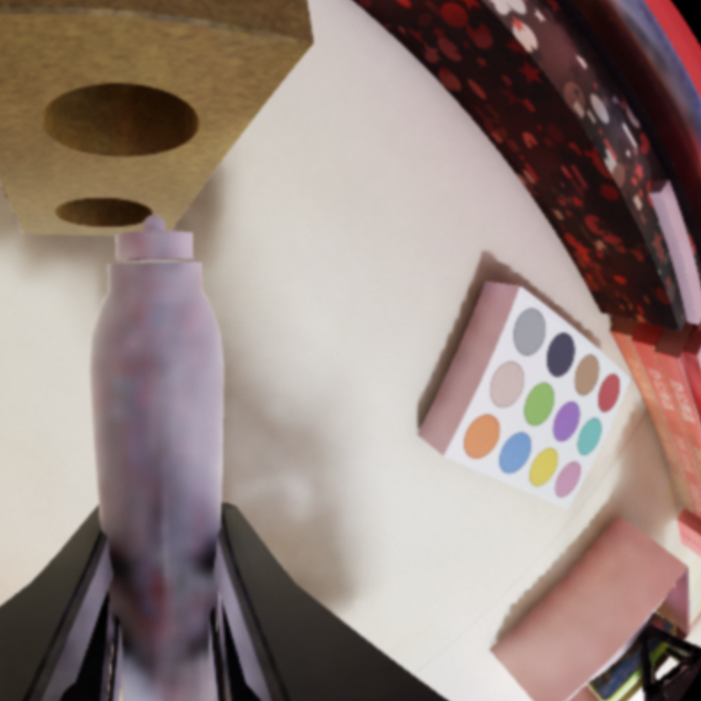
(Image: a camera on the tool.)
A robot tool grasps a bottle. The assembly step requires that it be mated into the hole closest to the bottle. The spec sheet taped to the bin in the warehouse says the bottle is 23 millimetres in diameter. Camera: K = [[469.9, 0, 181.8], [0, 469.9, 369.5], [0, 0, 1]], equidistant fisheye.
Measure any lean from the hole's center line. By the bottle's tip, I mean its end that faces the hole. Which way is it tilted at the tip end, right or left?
left

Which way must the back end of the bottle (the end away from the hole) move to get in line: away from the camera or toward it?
Toward it

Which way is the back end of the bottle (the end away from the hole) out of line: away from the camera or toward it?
Away from the camera

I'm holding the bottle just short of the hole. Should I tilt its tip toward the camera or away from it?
Away from the camera.

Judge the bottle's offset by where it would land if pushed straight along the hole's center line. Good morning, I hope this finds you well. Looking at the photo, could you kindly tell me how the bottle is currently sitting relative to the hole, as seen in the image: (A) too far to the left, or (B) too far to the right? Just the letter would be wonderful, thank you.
B

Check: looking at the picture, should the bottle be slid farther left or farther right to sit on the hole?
Farther left
